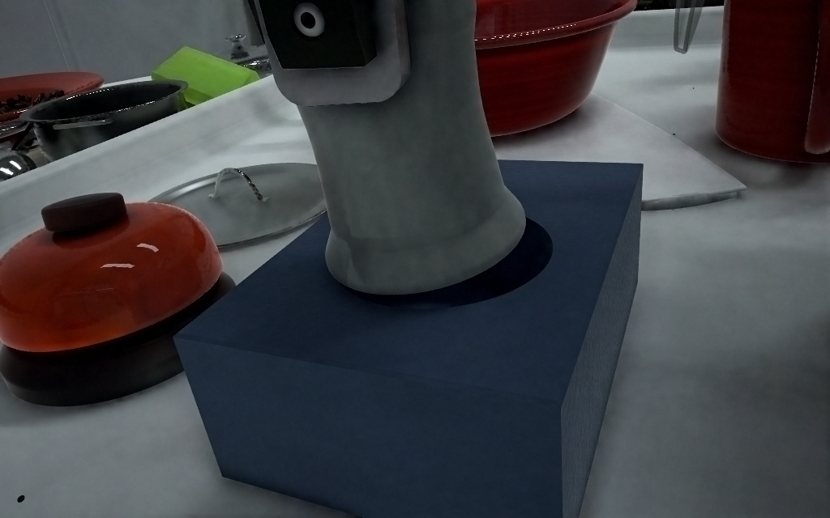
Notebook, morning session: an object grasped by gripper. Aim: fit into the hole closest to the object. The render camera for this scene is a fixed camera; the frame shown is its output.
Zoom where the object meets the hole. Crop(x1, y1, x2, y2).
crop(250, 0, 760, 510)
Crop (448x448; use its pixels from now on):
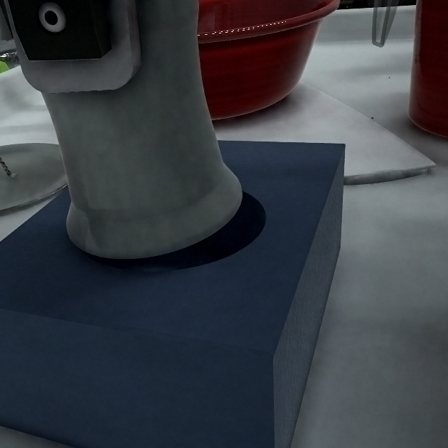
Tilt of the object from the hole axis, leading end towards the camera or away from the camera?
Away
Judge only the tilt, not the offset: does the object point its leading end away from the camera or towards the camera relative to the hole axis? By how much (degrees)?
Away, 2 deg
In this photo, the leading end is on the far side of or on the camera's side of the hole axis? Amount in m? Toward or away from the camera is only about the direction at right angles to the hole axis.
Camera's side, 0.002 m
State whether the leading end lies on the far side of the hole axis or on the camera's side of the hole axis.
Camera's side
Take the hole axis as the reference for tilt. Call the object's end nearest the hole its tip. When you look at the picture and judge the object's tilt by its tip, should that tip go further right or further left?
The tip should go further left.
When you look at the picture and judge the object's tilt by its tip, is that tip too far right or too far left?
The tip is too far right.
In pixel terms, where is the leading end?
(154, 210)
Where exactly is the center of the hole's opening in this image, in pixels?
(168, 219)
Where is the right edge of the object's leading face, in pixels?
(241, 191)
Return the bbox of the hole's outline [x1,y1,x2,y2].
[73, 181, 266, 271]
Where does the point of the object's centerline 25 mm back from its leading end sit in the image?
(131, 117)
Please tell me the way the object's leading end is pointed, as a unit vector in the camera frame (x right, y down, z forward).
[0.22, 0.85, 0.48]
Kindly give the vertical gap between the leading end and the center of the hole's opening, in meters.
0.004 m
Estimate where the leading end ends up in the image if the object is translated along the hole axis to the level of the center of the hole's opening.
(155, 223)
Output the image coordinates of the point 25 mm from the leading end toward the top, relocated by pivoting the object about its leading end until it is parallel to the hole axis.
(142, 113)
